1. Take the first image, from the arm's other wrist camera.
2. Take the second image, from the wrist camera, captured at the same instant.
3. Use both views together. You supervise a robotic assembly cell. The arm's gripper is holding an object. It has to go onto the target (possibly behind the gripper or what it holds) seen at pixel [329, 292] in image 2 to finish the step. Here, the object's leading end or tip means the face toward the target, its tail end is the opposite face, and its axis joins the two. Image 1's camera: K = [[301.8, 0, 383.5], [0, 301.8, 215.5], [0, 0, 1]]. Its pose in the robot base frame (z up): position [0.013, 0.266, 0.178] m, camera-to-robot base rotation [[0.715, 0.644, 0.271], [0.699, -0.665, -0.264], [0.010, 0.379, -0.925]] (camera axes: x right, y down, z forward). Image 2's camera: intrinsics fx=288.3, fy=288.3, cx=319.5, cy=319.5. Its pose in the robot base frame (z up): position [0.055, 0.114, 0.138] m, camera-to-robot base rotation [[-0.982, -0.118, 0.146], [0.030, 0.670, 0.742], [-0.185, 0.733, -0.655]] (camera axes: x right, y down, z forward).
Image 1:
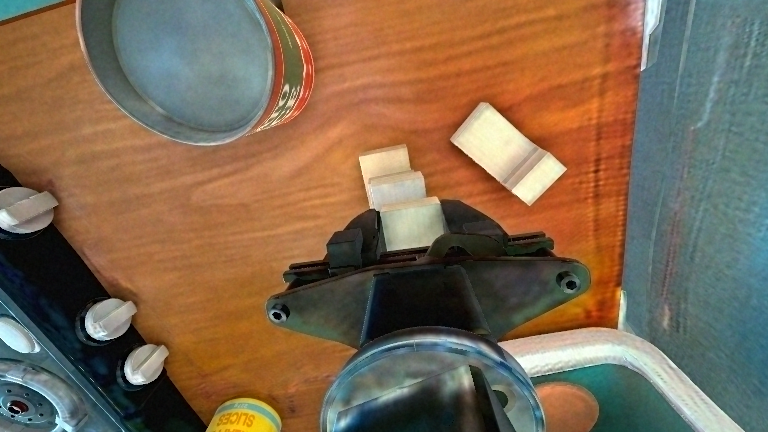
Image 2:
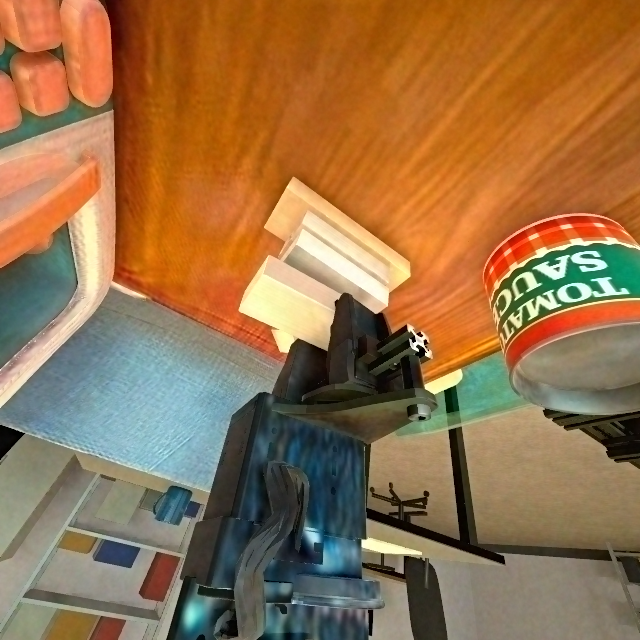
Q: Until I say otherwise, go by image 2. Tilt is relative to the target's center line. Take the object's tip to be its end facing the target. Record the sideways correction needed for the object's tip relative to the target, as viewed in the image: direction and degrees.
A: Right, 7°
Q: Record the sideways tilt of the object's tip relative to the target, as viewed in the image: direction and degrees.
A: Left, 7°
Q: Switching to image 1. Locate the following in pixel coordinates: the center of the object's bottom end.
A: (417, 252)
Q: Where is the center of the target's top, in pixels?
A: (405, 232)
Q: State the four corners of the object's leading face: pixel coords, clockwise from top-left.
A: (381, 204), (437, 195), (450, 297), (399, 303)
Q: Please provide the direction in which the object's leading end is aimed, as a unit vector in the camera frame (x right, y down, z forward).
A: [0.06, -0.29, 0.95]
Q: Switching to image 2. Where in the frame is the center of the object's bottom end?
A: (308, 300)
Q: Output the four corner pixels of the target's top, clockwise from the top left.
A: (296, 243), (389, 305), (355, 330), (270, 278)
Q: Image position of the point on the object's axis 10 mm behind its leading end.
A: (306, 314)
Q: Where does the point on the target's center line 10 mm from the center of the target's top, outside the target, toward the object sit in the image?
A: (326, 304)
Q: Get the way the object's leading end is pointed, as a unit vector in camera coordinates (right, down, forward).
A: [0.07, -0.75, 0.66]
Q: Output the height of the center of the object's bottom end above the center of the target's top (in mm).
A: 9.8 mm
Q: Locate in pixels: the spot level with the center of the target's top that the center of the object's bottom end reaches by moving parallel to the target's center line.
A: (311, 288)
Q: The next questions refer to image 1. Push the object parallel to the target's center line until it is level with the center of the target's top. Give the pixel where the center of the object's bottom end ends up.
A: (415, 244)
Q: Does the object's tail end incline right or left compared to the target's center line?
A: Left
